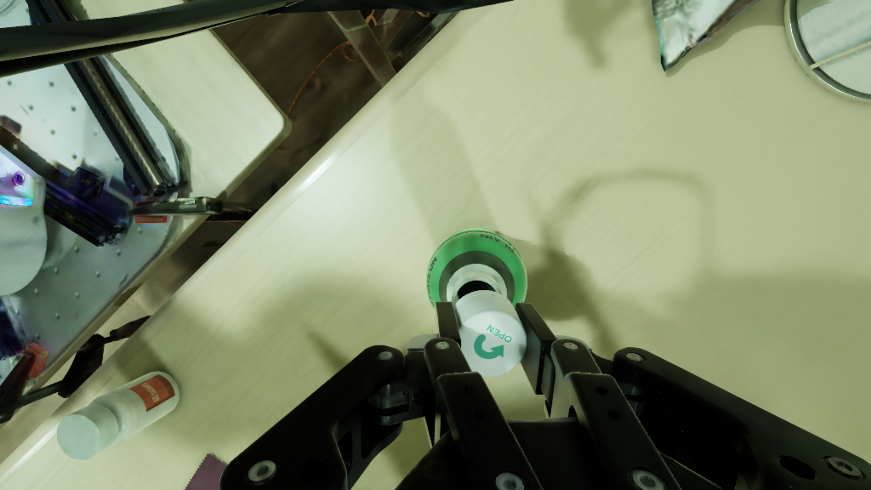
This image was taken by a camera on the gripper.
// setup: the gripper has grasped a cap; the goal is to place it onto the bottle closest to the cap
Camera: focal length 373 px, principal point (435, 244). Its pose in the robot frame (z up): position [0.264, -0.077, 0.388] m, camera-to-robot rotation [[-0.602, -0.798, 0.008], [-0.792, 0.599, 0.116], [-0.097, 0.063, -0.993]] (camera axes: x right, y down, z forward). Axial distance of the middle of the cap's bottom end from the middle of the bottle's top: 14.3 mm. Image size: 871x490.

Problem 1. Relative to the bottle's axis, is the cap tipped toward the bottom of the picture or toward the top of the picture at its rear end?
Down
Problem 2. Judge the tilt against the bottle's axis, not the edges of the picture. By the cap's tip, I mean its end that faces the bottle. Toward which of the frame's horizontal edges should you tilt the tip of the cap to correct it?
Toward the bottom edge
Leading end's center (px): (482, 321)
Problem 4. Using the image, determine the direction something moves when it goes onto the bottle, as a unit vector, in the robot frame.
[0.00, 0.00, -1.00]
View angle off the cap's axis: 28°
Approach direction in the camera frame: [0.10, -0.06, 0.99]
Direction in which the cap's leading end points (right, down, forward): [-0.04, -0.26, 0.96]
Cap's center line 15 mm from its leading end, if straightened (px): (483, 331)
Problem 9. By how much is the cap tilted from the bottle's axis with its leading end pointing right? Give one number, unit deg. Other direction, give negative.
-8
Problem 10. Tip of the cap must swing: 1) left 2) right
2
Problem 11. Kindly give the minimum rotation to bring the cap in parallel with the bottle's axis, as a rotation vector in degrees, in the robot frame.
[1, 14, 0]
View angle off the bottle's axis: 12°
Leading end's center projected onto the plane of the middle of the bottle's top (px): (481, 313)
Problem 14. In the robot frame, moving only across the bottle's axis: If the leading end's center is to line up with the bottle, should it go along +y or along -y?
-y
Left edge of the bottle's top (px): (450, 301)
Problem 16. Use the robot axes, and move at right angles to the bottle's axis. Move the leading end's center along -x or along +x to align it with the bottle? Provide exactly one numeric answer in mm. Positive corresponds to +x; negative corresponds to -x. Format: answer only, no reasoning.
6
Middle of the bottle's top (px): (476, 301)
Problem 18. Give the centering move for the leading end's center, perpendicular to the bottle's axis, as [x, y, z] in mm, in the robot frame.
[6.1, -1.8, 0.0]
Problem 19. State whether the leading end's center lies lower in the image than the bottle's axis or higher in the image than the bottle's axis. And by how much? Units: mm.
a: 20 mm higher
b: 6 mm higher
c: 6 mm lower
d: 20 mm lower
c
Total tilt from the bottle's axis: 14°
